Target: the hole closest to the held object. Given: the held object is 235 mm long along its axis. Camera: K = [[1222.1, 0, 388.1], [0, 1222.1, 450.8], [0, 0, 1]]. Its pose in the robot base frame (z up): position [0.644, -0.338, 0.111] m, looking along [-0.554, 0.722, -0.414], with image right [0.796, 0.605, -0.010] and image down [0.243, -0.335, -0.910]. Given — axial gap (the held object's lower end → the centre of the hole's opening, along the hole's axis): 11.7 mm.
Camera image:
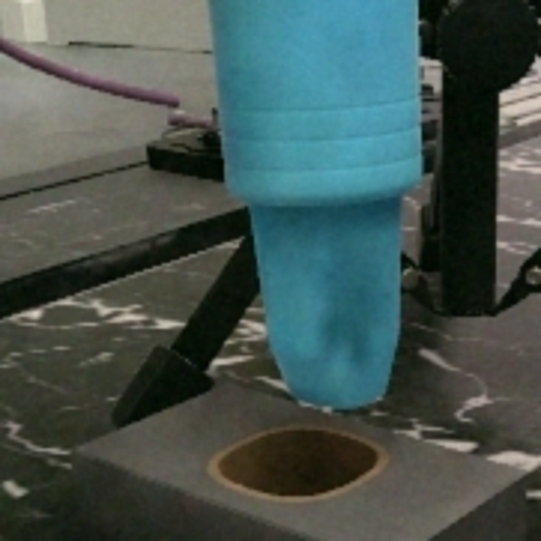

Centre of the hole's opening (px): [298, 461]
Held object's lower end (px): [338, 395]
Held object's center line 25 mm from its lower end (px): [329, 252]
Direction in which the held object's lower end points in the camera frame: [0.04, 0.93, 0.37]
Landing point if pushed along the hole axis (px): [339, 456]
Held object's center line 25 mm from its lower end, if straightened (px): [333, 254]
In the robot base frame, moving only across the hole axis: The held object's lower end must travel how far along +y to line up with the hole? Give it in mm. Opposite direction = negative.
-6
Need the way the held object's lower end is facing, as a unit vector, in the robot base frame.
[0.06, -0.02, -1.00]
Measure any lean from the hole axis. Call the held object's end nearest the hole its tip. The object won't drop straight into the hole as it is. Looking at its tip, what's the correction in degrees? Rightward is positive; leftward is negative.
-2°
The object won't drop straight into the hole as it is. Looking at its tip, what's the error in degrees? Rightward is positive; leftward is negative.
+2°
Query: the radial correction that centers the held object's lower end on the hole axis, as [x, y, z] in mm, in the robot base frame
[-4.6, -5.8, 0.0]
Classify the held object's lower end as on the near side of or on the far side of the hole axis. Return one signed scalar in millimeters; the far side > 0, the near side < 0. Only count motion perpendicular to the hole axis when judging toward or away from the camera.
+1
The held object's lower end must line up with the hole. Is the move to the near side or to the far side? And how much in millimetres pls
1 mm to the near side
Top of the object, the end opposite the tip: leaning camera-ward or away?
Away
